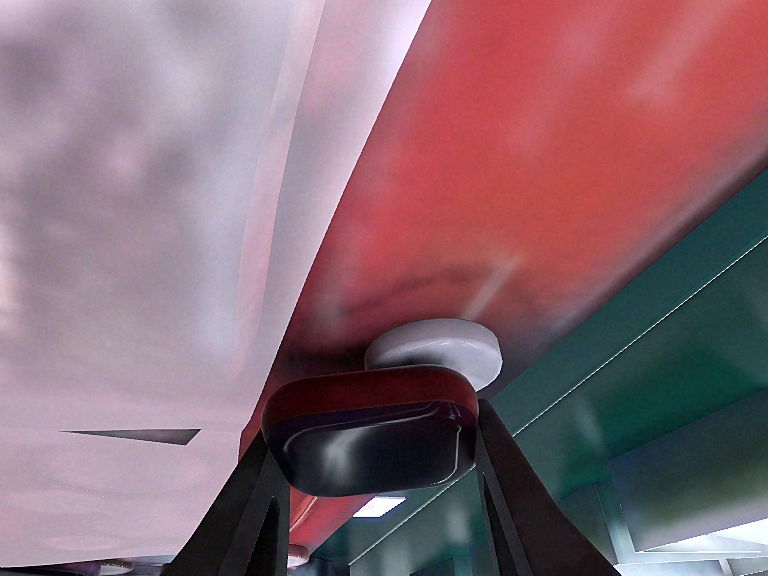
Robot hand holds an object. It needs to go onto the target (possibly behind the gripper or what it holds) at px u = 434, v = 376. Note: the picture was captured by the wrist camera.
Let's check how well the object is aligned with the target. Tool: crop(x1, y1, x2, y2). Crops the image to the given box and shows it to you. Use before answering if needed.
crop(150, 186, 540, 576)
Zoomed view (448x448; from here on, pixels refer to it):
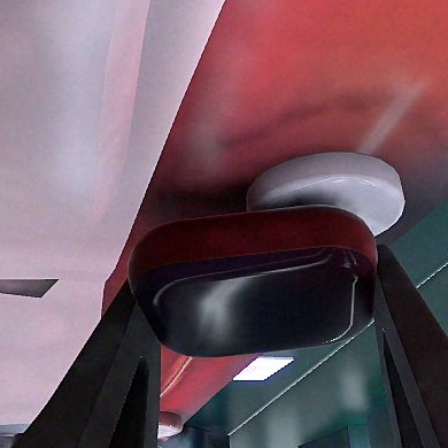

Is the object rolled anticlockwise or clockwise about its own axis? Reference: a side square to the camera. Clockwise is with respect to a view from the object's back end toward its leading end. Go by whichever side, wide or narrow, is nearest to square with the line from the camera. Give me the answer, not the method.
anticlockwise

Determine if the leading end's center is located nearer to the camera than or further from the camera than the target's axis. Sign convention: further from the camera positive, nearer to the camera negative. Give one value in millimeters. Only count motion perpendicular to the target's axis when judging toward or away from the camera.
6

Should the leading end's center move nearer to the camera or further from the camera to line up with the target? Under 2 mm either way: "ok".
nearer

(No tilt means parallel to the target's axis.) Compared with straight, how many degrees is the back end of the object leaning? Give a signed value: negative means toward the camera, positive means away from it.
-7°

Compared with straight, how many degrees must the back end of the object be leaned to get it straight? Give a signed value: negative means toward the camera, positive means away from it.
+7°
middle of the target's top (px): [326, 218]
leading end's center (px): [256, 258]
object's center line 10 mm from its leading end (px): [259, 307]
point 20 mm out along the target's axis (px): [341, 325]
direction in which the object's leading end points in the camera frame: [-0.07, -0.73, 0.69]
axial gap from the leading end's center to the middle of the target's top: 4 mm
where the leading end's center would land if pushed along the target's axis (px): [255, 239]
